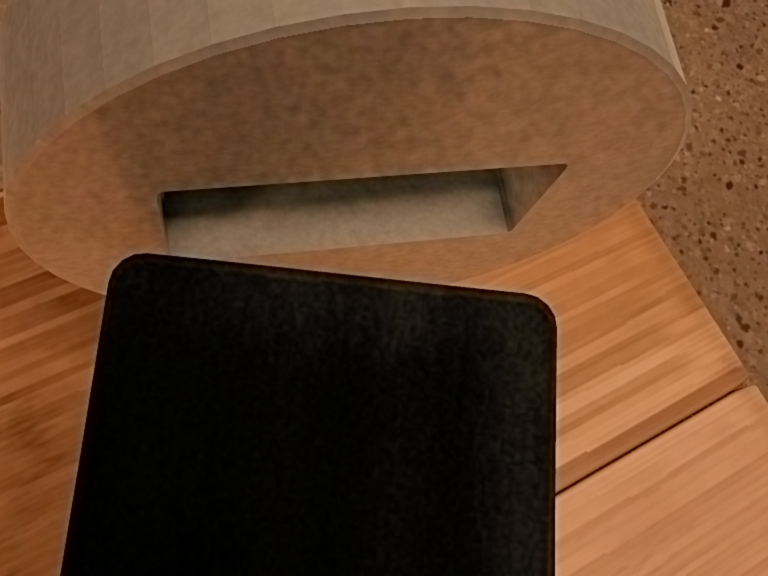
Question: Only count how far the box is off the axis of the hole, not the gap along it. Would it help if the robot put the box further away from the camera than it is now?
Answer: Yes

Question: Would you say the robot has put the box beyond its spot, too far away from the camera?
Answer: No

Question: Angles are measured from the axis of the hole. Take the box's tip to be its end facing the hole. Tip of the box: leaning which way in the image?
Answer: Right

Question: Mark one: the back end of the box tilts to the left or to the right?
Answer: left

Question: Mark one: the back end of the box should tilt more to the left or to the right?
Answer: right

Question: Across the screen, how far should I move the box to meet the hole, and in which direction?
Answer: 5.9 mm to the right

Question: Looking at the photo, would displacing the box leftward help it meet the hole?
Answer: No
